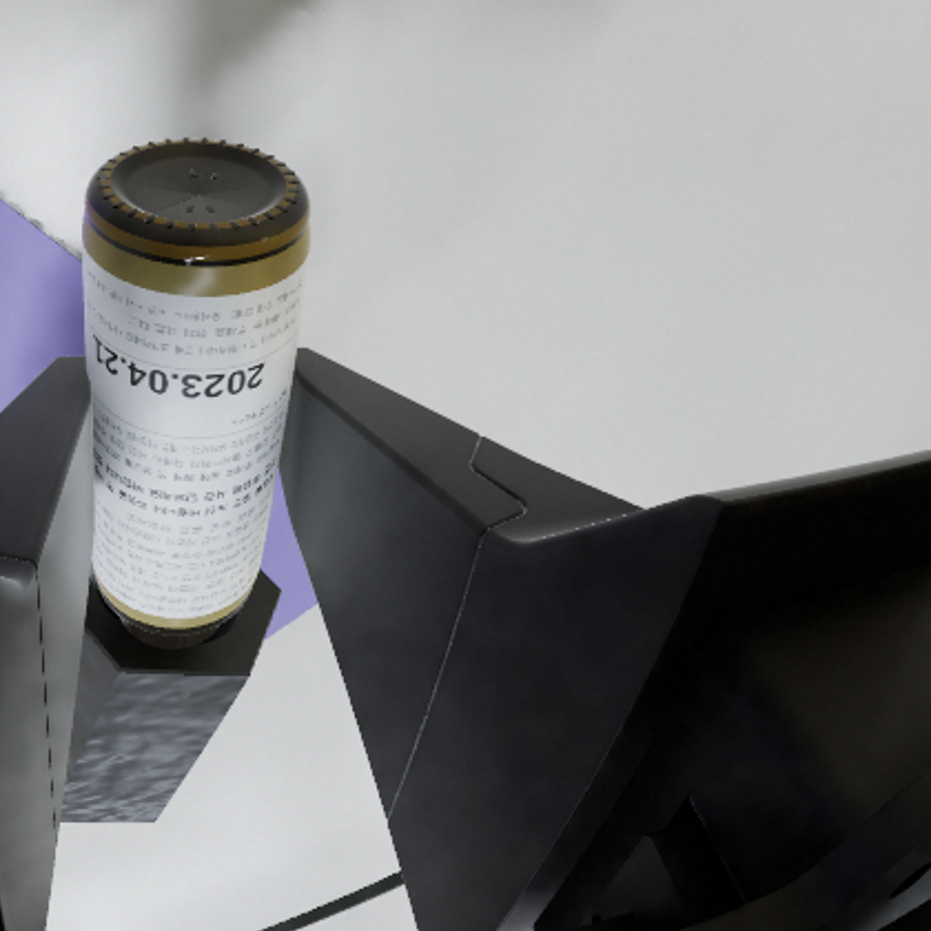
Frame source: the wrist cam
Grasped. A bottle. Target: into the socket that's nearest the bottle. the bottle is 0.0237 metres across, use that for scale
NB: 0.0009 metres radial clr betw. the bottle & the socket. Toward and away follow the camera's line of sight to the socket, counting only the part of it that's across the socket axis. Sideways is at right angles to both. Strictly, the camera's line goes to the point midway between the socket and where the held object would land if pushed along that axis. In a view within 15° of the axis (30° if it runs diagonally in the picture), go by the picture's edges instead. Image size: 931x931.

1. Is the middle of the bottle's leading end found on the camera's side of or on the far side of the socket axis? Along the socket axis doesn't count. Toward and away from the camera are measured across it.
Camera's side
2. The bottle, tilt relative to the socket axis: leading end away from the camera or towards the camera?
Away
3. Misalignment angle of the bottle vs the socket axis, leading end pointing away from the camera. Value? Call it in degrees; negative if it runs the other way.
10
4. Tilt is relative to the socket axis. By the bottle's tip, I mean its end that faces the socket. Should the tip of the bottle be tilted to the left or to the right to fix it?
The tip should be tilted to the left.
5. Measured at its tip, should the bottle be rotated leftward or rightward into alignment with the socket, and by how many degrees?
Leftward, 12°
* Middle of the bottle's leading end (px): [171, 605]
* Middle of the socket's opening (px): [168, 583]
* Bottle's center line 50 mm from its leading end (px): [190, 338]
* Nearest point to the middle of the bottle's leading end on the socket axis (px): [177, 562]
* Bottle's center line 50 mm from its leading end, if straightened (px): [292, 325]
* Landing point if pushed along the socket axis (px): [162, 625]
